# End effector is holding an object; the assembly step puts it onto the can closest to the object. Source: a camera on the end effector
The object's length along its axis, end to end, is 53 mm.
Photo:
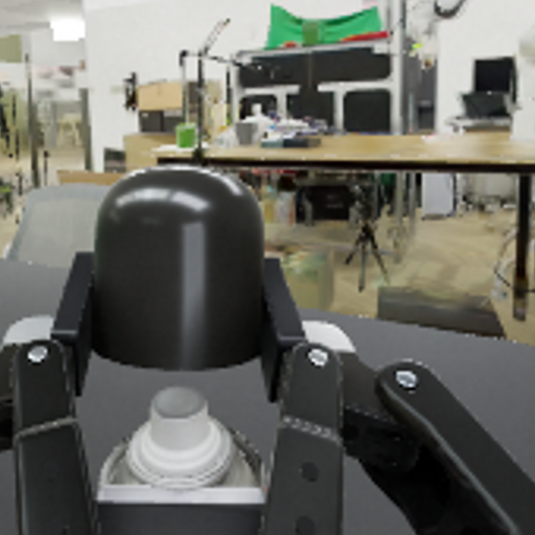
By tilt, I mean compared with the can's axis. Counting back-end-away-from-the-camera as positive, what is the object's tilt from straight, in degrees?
13 degrees

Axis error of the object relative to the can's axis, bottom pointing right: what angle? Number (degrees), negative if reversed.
-5

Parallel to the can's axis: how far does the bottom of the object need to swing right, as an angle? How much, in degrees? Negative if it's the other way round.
5

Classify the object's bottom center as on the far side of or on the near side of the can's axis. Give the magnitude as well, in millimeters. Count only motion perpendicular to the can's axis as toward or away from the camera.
4.6 mm to the far side

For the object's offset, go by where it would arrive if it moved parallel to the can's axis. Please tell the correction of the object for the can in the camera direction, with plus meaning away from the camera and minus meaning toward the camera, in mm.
-4.6 mm

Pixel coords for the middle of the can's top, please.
[177, 400]

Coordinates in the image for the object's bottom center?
[176, 341]

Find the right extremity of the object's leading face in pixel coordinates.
[262, 343]

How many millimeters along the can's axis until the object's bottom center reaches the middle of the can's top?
16.1 mm

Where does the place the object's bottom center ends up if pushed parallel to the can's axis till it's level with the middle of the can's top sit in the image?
[179, 391]
